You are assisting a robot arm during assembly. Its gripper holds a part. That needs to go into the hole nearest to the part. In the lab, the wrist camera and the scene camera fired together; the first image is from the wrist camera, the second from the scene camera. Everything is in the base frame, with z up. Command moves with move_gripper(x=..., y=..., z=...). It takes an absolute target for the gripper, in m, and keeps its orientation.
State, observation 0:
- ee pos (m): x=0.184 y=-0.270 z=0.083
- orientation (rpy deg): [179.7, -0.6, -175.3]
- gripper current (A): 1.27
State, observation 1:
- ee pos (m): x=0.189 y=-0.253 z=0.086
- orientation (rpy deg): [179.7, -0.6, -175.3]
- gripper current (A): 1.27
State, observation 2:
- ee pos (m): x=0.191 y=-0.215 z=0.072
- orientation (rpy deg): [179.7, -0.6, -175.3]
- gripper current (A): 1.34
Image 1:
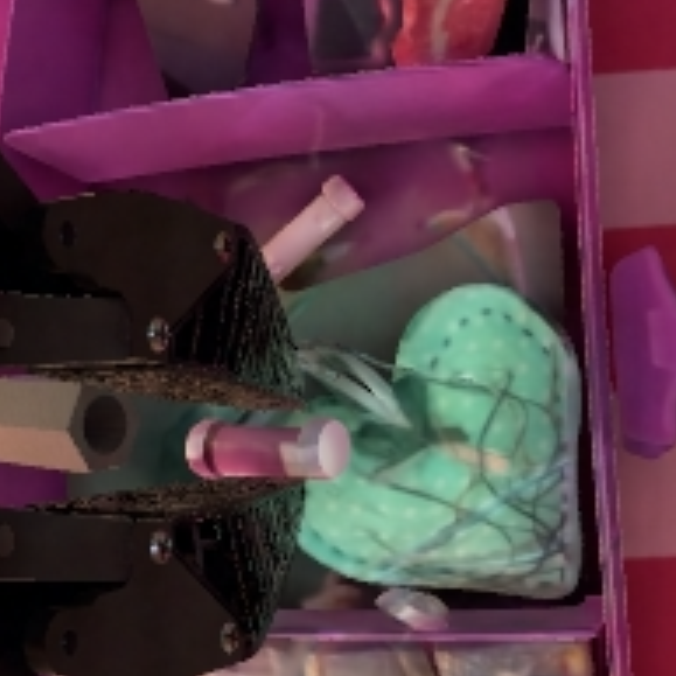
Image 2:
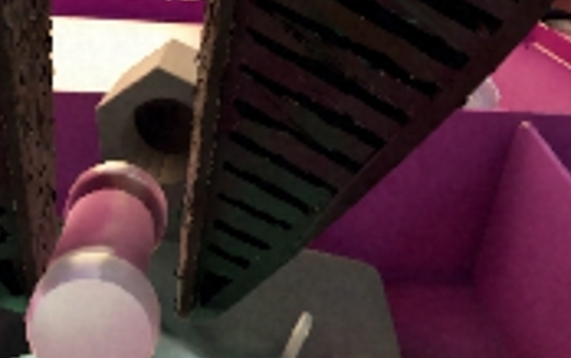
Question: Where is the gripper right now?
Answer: x=0.191 y=-0.215 z=0.072
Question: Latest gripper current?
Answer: 1.34 A
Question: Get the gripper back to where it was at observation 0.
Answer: move_gripper(x=0.184, y=-0.270, z=0.083)
